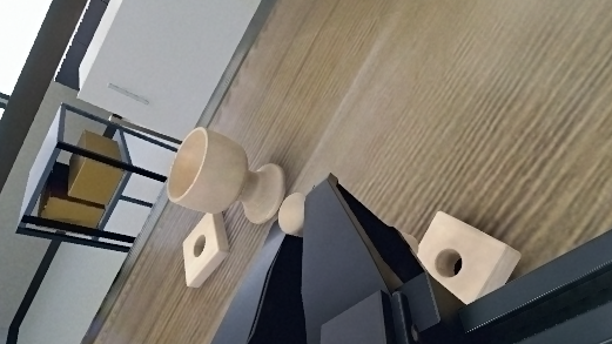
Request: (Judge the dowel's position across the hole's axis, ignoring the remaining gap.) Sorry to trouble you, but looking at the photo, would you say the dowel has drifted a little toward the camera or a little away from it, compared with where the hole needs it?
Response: away

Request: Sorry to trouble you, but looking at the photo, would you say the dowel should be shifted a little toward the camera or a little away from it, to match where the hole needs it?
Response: toward

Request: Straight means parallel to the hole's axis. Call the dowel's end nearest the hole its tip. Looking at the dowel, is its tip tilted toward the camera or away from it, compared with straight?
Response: away

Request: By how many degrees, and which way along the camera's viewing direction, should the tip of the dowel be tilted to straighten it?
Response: 4.2° toward the camera
